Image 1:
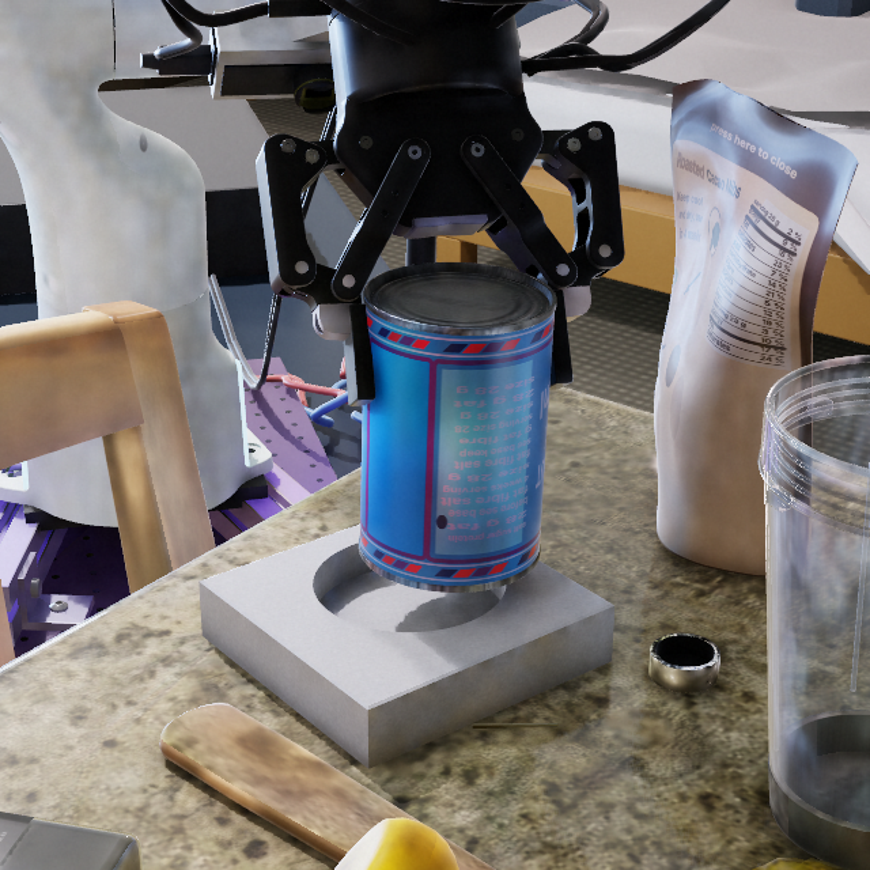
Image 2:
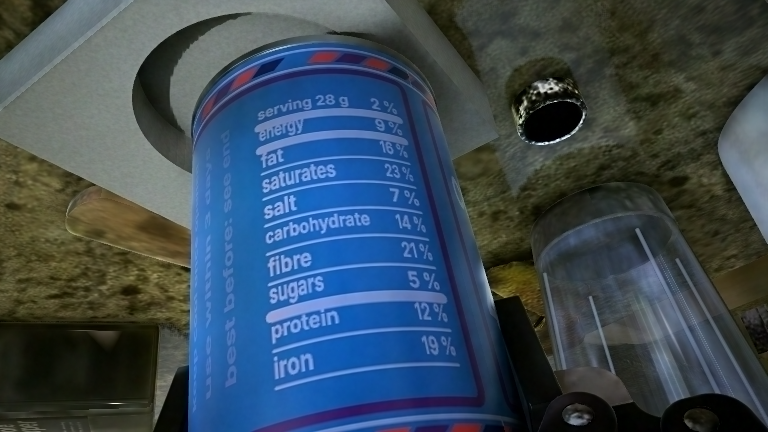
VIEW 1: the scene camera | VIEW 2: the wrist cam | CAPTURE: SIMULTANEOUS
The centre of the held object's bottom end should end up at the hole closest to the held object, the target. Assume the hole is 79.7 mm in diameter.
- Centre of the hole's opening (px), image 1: (409, 581)
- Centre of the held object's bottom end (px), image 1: (449, 548)
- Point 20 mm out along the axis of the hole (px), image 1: (409, 538)
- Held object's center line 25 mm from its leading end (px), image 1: (451, 494)
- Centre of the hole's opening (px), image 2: (264, 114)
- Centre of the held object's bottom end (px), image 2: (318, 132)
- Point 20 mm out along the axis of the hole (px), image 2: (266, 163)
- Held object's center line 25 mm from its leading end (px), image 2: (327, 197)
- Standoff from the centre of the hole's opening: 0.013 m
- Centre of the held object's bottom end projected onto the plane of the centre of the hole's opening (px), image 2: (315, 102)
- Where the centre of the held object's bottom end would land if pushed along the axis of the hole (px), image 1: (449, 576)
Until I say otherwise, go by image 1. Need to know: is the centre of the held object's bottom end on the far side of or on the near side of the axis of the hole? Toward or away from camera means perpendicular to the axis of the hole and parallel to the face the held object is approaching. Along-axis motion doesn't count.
Far side
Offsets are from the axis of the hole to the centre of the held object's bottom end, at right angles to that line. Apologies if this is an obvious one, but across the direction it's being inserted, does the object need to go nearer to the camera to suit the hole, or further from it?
nearer
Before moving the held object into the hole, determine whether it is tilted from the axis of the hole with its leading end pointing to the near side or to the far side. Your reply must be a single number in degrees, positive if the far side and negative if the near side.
-1.2
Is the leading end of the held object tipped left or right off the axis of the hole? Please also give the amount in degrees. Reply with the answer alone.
1.9° left
